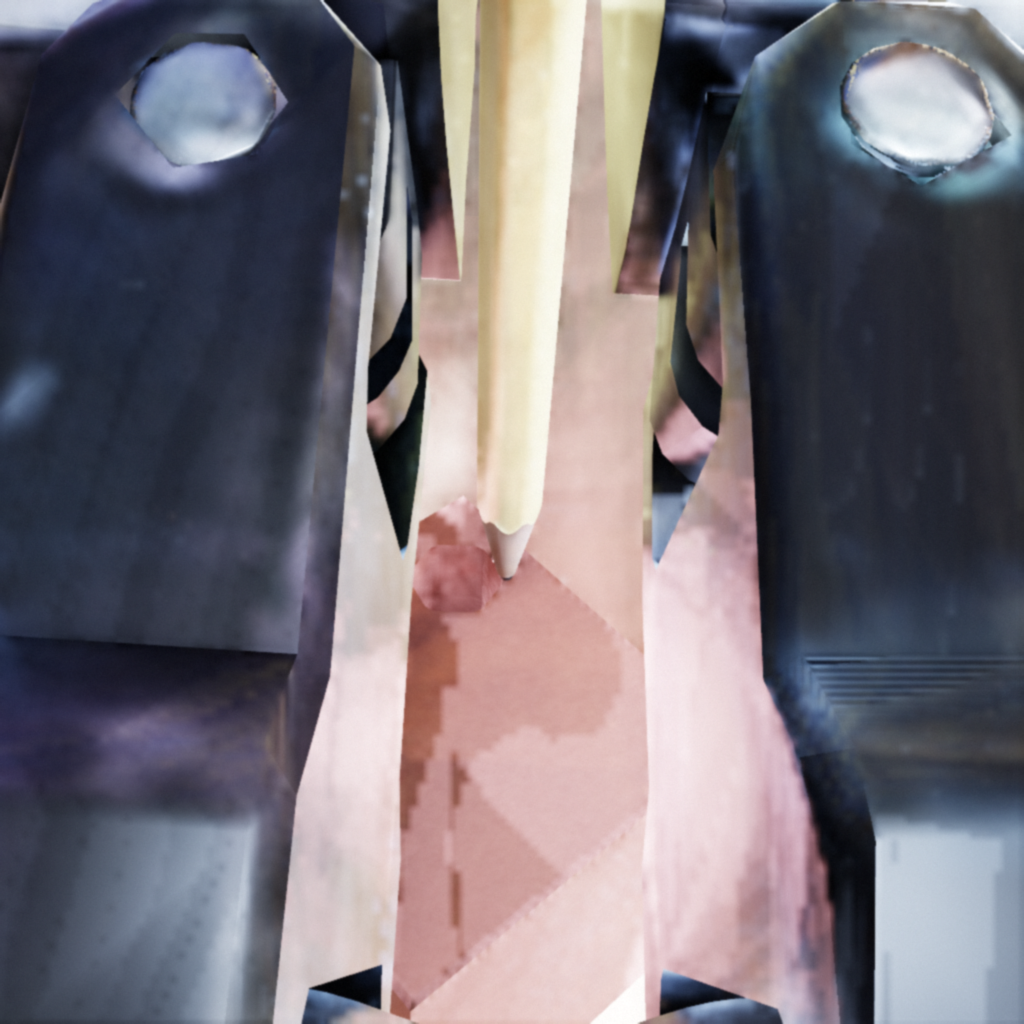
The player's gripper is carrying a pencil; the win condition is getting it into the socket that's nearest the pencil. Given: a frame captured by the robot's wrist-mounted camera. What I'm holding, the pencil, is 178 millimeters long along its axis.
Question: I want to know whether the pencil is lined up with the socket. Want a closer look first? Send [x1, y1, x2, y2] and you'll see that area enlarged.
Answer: [290, 420, 650, 780]
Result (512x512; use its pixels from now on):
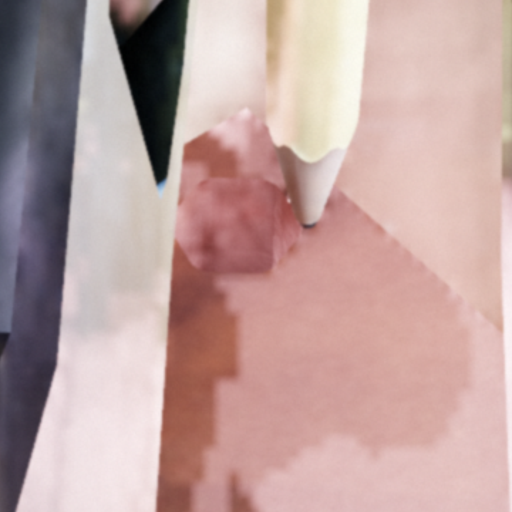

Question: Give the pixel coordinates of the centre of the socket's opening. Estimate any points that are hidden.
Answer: (235, 224)

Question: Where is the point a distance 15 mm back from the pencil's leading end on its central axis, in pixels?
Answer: (311, 128)

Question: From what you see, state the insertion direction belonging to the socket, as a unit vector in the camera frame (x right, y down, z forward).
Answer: [-0.05, 0.68, 0.73]

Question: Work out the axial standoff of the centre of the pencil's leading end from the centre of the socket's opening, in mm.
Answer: 1.0

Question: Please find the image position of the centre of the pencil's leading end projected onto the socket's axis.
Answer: (235, 217)

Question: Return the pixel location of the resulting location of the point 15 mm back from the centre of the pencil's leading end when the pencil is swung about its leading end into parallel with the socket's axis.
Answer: (315, 105)

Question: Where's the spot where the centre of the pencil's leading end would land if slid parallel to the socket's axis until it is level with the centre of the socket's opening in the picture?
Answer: (306, 229)

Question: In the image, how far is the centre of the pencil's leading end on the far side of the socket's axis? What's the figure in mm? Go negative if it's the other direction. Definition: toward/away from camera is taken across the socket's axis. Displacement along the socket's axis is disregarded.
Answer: -0.2

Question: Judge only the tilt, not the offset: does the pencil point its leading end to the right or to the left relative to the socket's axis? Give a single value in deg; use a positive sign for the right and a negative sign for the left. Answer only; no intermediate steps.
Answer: 1

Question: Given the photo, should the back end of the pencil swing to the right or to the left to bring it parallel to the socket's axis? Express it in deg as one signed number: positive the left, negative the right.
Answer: -1

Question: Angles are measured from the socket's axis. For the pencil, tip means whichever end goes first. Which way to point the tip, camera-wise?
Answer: Toward the camera.

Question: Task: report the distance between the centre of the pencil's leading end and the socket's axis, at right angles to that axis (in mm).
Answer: 6.4
